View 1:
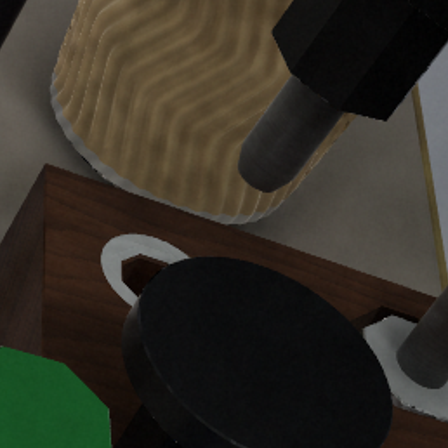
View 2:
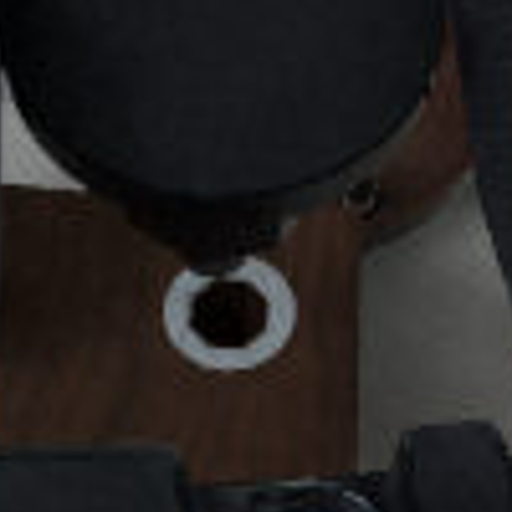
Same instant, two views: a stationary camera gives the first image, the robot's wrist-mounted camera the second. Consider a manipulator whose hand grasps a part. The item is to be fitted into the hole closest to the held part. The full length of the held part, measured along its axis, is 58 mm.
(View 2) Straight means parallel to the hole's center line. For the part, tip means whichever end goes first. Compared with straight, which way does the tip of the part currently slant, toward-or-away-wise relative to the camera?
Away from the camera

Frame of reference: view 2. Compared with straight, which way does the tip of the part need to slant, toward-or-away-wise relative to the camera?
Toward the camera

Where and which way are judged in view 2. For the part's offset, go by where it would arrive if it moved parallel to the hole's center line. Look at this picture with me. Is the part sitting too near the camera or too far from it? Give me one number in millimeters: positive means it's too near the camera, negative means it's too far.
+4.3 mm

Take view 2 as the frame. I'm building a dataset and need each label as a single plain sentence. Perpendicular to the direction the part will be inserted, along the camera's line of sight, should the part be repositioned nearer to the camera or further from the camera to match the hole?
It should be repositioned further from the camera.

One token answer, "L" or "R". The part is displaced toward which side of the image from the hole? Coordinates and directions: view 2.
L
